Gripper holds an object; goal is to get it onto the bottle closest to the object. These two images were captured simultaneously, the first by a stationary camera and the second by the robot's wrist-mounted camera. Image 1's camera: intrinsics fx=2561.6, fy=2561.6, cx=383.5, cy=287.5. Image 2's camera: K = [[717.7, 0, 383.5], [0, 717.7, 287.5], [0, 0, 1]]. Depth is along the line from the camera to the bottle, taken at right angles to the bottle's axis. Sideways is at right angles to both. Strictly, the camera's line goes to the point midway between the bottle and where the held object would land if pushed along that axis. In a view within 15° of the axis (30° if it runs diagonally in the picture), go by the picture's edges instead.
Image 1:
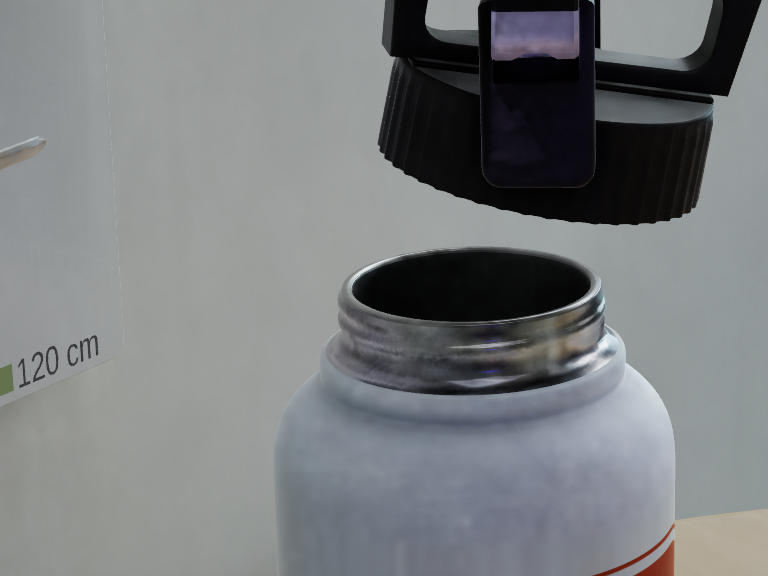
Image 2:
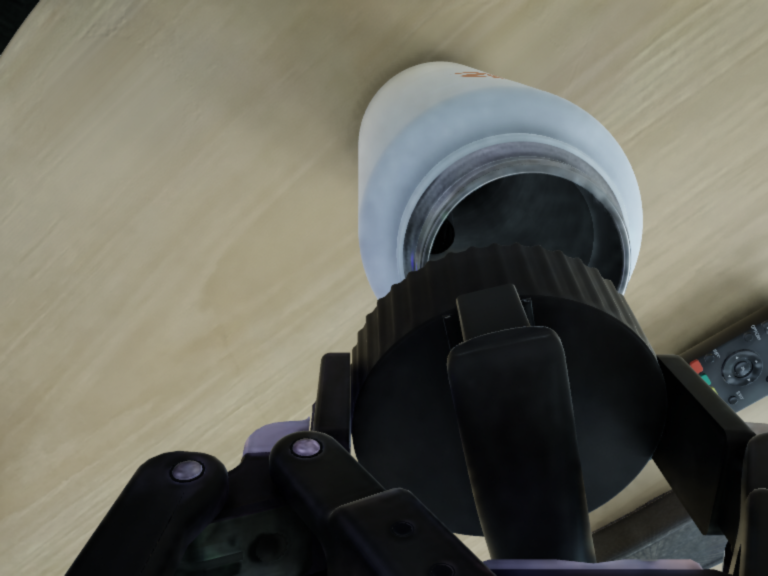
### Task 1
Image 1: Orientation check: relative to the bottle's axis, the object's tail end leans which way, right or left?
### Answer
Right
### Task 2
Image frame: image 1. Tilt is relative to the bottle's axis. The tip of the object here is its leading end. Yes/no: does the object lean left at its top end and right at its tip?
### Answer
no
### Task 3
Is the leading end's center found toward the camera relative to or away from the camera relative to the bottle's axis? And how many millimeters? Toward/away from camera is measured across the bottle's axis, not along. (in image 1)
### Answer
14 mm toward
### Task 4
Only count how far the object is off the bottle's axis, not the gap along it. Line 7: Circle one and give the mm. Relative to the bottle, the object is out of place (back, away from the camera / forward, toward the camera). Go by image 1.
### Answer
Forward, toward the camera, 14 mm
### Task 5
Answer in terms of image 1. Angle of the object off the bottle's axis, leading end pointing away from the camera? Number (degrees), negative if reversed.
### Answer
+1
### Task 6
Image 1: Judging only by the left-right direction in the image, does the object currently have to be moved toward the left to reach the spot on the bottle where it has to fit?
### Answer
Yes
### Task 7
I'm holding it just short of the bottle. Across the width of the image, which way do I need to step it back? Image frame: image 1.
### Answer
To the left.
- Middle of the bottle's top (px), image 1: (470, 282)
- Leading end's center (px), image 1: (537, 171)
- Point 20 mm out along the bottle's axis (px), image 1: (469, 195)
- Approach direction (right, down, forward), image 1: [0.03, 0.95, 0.30]
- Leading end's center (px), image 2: (493, 369)
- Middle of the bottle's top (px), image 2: (526, 270)
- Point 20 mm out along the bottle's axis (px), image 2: (544, 296)
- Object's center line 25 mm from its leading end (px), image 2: (512, 443)
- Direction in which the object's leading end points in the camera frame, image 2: [-0.02, -0.51, 0.86]
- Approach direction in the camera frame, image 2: [-0.04, -0.34, 0.94]
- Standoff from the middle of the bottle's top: 29 mm
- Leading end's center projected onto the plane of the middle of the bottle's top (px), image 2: (475, 323)
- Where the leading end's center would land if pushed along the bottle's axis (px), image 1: (538, 300)
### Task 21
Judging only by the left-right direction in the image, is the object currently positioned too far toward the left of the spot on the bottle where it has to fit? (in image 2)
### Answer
Yes
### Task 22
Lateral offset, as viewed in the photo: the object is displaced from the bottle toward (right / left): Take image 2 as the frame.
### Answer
Left
